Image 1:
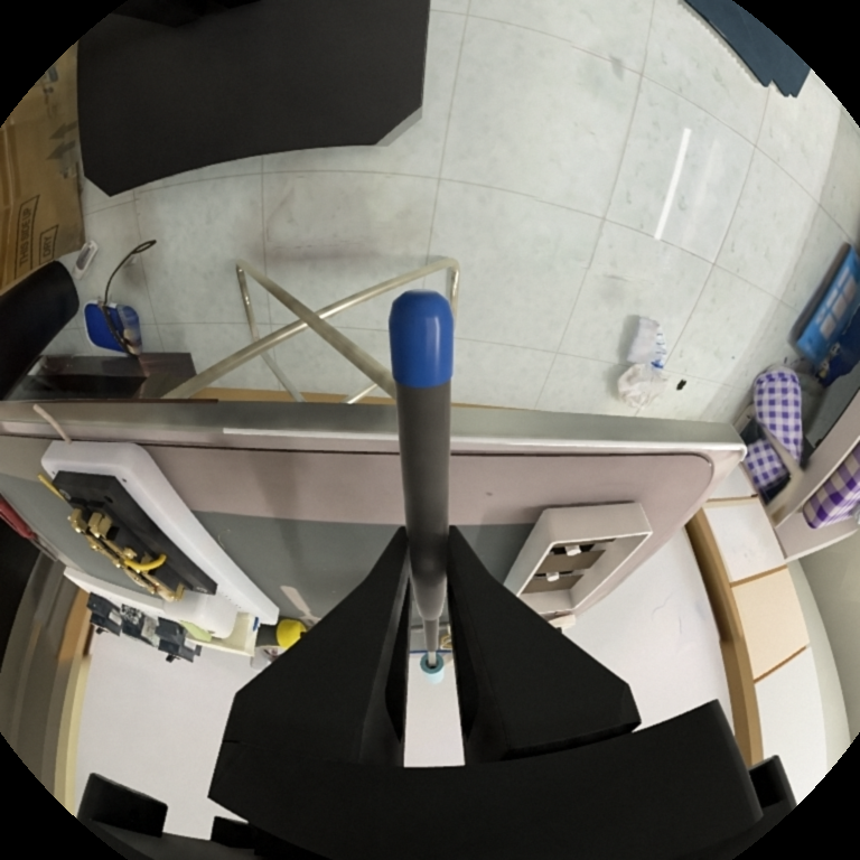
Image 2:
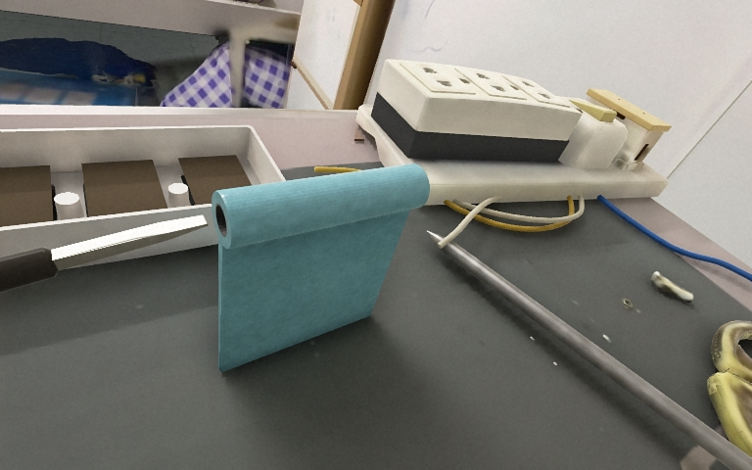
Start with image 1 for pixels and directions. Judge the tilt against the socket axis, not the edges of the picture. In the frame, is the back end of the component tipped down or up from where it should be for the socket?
up
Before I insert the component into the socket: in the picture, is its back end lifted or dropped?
Lifted
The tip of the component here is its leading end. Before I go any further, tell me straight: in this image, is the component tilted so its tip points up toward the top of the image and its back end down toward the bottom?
No
